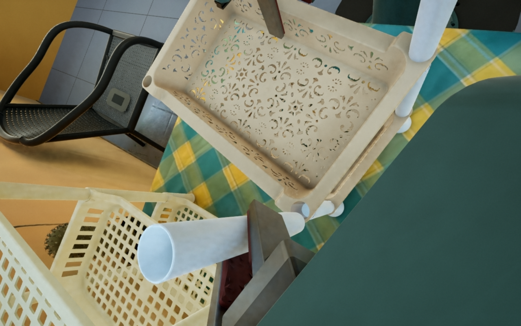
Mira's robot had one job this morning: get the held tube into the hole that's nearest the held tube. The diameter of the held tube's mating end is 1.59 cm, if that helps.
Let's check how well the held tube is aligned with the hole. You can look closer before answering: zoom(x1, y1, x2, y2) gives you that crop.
zoom(250, 160, 350, 260)
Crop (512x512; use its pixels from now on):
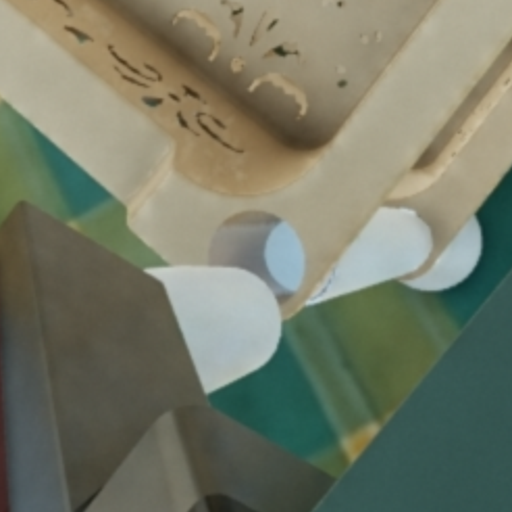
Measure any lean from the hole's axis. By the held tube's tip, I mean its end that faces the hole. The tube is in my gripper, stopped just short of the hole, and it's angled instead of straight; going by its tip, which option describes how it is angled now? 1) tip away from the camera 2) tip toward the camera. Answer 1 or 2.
2
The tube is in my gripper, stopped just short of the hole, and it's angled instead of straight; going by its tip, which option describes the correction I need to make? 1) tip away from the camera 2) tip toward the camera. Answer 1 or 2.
1
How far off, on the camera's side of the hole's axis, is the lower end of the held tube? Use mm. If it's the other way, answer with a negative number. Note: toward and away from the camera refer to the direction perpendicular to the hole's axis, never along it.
0.9
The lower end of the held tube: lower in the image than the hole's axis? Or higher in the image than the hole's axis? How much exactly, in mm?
Lower, 8.2 mm
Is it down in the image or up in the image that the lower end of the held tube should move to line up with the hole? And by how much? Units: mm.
Up, 8.2 mm
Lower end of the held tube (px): (232, 320)
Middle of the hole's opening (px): (255, 260)
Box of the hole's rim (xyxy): [207, 210, 304, 312]
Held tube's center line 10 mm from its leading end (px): (206, 326)
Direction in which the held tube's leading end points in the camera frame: [0.50, 0.13, 0.86]
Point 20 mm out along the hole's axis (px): (218, 264)
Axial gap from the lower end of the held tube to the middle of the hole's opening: 21.5 mm
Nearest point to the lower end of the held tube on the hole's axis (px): (216, 264)
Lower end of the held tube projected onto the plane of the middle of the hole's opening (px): (270, 310)
